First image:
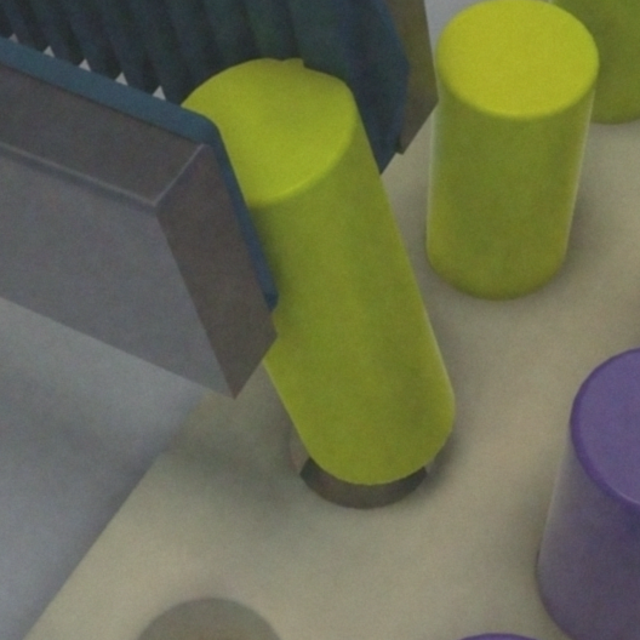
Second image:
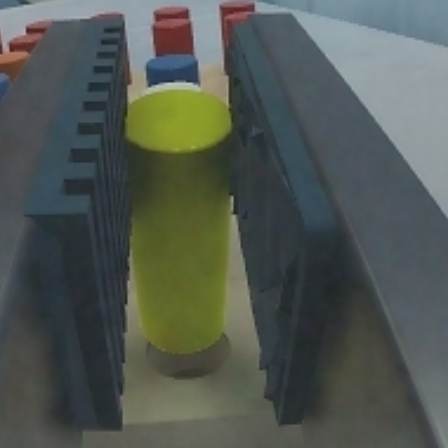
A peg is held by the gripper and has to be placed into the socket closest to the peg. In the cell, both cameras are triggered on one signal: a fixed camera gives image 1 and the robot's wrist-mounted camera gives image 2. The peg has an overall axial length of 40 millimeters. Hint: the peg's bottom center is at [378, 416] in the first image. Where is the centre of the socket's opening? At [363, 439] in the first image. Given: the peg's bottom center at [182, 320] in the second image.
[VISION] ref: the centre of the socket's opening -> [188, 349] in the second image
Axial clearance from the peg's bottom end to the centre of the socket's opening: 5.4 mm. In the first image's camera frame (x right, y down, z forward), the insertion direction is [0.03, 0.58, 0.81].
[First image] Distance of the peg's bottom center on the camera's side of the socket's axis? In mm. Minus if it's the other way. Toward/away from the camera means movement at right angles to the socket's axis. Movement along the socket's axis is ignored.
0.5
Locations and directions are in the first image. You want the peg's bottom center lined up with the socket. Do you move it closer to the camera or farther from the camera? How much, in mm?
Farther, 0.5 mm
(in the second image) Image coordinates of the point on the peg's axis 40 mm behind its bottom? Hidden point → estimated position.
[176, 118]
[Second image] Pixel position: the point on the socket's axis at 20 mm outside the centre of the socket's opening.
[176, 253]
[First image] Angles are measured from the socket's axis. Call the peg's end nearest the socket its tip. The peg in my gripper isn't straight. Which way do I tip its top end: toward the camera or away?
Toward the camera.
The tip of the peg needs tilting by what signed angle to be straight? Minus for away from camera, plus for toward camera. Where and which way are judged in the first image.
-3°
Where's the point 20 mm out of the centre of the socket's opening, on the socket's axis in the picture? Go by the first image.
[361, 327]
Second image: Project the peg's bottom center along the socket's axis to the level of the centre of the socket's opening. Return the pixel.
[185, 343]
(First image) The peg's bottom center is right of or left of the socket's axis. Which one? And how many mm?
Right, 1.4 mm
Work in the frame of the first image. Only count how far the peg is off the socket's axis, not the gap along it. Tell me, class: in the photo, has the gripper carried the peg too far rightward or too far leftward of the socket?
It has carried it too far rightward.
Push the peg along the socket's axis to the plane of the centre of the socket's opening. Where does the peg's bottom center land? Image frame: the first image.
[378, 443]
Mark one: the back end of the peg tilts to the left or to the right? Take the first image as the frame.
left
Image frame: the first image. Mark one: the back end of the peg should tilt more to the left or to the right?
right
